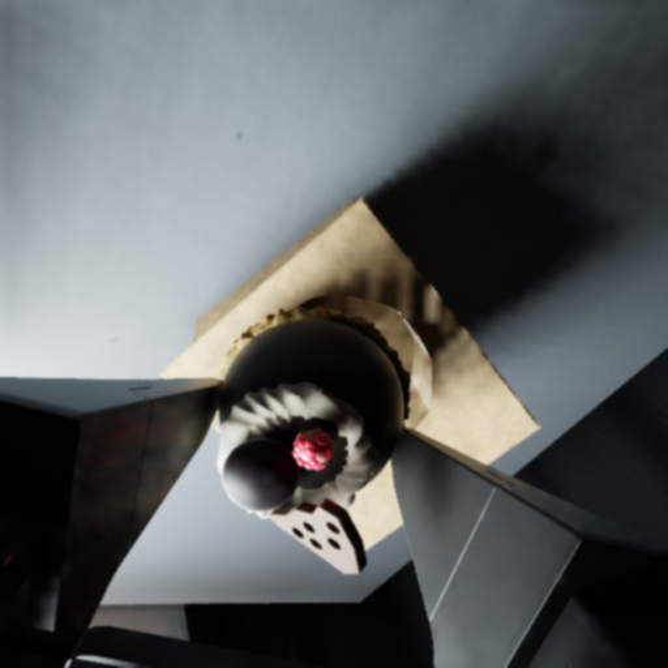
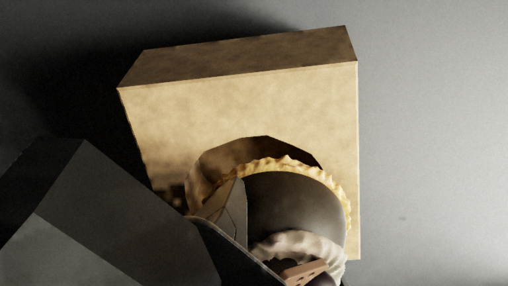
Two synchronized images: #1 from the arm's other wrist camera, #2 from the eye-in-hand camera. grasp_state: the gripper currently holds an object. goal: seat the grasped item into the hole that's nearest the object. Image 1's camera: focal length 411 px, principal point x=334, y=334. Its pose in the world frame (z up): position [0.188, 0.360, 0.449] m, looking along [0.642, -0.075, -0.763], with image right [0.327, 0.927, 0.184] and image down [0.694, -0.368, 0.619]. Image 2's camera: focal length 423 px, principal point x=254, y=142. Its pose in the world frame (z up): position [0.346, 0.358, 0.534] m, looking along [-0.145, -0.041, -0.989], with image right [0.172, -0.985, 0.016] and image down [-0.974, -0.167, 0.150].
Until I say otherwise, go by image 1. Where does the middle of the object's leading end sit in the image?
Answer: x=314, y=398

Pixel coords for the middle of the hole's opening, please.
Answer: x=340, y=388

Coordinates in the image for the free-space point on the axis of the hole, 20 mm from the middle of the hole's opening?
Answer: x=343, y=412

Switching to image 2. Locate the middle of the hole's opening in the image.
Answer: x=257, y=197

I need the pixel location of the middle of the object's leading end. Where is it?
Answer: x=276, y=213

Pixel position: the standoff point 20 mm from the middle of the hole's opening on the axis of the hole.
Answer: x=254, y=230

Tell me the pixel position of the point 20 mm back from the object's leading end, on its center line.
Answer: x=277, y=248

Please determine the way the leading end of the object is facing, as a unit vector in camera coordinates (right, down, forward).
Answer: [0.02, -0.54, 0.84]

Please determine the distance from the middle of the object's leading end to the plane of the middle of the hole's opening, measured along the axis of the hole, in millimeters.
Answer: 6

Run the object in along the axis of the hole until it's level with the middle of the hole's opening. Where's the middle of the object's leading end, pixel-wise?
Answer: x=276, y=204

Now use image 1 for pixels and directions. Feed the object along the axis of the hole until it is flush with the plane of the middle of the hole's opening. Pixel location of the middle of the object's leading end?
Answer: x=314, y=391

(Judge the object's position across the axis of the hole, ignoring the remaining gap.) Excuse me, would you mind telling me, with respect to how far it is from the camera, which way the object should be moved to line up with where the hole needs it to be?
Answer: Nearer the camera

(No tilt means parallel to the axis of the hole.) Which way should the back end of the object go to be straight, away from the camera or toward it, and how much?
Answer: Toward the camera, 2 degrees.

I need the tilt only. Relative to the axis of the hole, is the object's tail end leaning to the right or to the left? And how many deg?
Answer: 1° left

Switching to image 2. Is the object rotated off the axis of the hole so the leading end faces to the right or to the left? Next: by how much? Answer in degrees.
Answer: 2° left

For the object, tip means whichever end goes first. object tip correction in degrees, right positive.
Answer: 2
